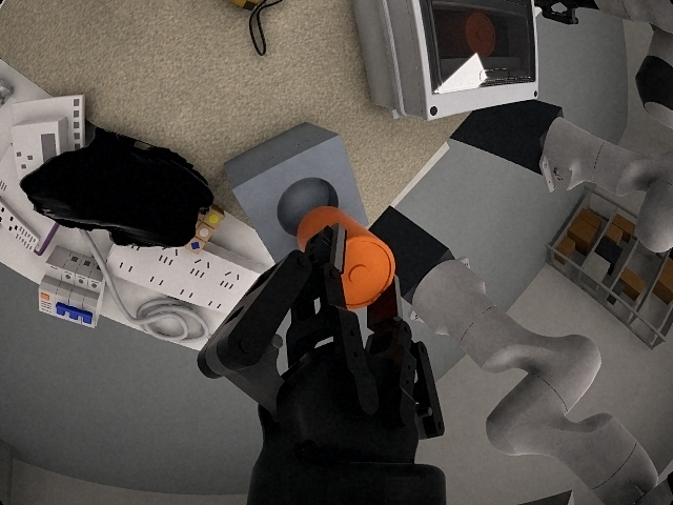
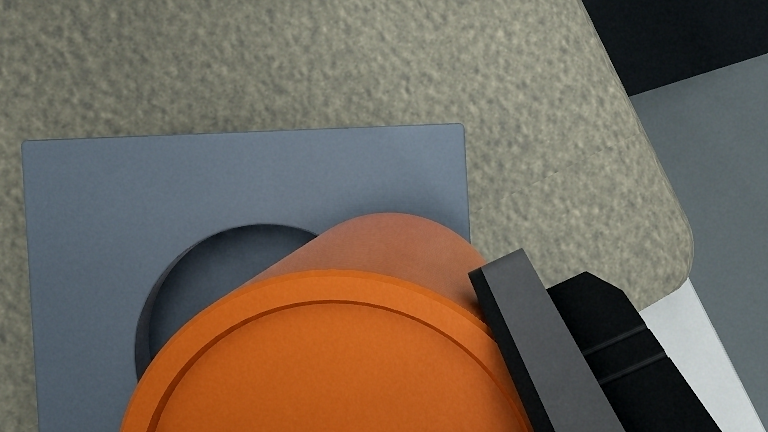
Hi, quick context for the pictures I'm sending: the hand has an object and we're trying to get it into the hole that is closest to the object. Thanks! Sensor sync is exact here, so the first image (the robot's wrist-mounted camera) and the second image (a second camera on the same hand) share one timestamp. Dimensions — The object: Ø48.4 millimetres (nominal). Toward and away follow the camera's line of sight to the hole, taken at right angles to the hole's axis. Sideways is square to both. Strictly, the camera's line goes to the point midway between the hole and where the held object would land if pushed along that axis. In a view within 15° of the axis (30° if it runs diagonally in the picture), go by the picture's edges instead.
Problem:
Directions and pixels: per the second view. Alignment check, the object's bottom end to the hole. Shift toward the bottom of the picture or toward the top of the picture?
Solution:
Down
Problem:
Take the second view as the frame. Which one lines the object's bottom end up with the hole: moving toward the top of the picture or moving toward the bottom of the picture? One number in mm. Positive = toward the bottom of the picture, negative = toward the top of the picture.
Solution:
5
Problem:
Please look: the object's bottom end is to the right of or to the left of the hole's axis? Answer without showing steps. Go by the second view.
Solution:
Right
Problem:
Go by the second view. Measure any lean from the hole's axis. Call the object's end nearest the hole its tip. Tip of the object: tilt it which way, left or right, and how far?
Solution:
14° to the left
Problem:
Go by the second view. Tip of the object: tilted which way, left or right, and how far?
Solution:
14° to the right
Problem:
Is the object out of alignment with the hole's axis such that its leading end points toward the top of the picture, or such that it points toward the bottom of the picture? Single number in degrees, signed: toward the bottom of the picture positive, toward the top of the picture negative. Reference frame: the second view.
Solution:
-4
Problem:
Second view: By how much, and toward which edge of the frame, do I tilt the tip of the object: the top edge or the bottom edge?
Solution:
4° toward the bottom edge
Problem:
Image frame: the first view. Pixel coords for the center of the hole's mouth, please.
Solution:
(308, 208)
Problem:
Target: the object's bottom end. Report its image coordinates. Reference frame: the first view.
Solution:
(325, 233)
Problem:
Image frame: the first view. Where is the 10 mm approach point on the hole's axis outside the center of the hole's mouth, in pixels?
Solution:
(313, 213)
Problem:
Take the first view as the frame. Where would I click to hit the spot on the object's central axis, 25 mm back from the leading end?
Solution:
(333, 243)
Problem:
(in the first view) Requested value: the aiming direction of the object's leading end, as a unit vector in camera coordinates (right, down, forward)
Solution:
[-0.28, -0.36, 0.89]
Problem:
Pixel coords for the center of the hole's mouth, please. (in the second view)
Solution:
(264, 349)
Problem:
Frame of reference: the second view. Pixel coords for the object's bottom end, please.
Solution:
(390, 328)
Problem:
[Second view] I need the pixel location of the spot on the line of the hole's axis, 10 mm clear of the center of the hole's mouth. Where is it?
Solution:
(265, 358)
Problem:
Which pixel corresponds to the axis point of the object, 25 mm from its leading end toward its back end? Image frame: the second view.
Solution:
(380, 360)
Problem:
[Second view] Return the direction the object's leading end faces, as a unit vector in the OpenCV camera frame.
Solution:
[0.08, -0.08, 0.99]
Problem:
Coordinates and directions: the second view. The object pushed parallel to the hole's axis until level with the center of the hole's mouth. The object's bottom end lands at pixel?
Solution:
(385, 324)
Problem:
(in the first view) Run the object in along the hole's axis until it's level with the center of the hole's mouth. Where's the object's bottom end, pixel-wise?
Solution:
(322, 230)
